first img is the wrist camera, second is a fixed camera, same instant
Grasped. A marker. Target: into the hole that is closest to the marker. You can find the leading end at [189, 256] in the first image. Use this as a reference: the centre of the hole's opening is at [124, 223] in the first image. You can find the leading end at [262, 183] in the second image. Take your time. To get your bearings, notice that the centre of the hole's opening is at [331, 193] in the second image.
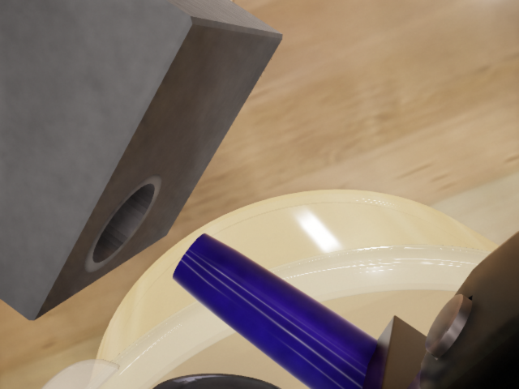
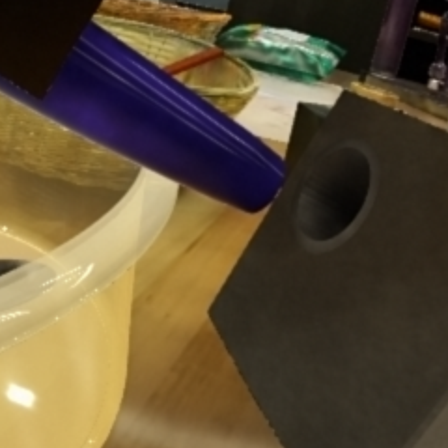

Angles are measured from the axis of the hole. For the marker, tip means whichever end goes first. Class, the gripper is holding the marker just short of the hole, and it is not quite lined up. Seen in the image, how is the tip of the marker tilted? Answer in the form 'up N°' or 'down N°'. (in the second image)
down 2°

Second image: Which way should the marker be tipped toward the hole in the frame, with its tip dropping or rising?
rising

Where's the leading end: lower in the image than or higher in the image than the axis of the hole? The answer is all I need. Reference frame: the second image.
lower

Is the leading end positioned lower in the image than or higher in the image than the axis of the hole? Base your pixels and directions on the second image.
lower

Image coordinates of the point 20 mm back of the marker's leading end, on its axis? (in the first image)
[288, 325]

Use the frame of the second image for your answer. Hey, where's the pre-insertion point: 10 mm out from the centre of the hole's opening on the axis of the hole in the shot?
[283, 166]

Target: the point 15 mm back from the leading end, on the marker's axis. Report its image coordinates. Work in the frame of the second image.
[176, 133]

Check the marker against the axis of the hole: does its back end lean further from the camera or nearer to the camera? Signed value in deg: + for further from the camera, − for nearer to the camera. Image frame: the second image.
-2

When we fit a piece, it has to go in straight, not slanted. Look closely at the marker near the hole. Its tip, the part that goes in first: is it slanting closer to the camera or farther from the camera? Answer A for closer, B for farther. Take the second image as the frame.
B

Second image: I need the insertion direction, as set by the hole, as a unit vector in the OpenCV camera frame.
[0.70, 0.42, 0.59]

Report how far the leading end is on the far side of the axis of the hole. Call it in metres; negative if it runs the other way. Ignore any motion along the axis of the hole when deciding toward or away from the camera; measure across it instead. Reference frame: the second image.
0.0003

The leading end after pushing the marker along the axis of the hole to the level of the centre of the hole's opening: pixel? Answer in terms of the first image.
[135, 217]

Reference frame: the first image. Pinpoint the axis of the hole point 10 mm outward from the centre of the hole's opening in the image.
[173, 257]

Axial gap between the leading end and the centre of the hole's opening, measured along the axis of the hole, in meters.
0.0115 m

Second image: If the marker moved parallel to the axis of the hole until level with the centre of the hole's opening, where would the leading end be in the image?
[319, 212]

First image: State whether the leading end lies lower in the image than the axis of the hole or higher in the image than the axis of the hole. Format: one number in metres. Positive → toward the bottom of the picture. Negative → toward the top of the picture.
-0.0017

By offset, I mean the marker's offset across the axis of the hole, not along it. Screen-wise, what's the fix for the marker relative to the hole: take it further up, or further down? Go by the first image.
Take it further down on the screen.
